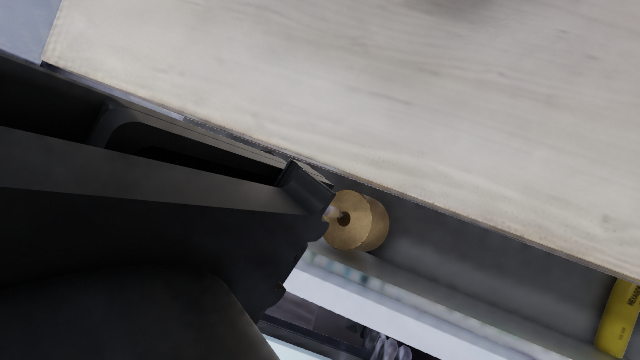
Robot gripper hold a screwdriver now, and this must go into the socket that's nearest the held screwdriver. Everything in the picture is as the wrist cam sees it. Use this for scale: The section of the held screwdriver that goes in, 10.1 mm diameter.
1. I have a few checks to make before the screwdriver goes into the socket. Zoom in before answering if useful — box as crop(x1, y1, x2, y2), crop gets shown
crop(290, 170, 390, 270)
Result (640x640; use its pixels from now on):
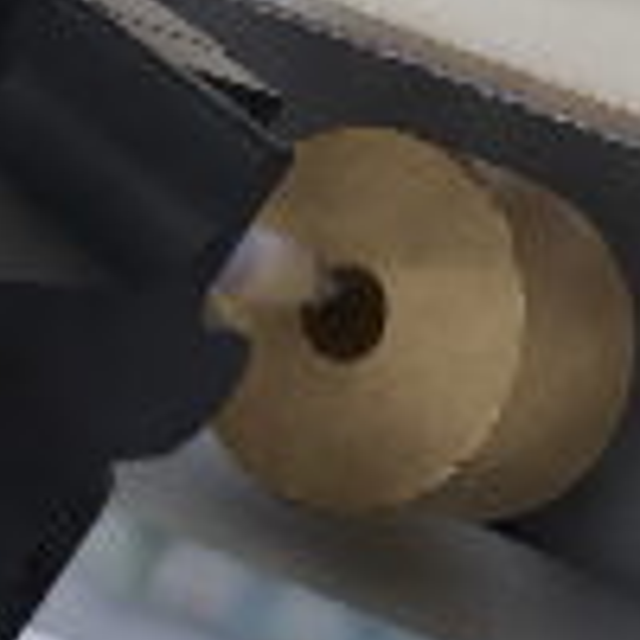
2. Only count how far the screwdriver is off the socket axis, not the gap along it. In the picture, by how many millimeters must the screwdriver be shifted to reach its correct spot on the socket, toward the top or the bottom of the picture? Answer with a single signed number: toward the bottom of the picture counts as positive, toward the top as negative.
+3.2 mm
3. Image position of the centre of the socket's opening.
[344, 313]
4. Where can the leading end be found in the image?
[336, 287]
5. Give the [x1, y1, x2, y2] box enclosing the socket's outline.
[302, 264, 387, 363]
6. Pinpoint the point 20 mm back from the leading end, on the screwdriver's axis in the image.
[258, 267]
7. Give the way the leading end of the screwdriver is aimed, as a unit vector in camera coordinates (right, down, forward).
[0.58, 0.24, 0.78]
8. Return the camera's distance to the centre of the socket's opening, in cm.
24.6 cm
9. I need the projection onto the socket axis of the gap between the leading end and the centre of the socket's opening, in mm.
0.4 mm
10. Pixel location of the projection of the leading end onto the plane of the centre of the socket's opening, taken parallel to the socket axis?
[337, 288]
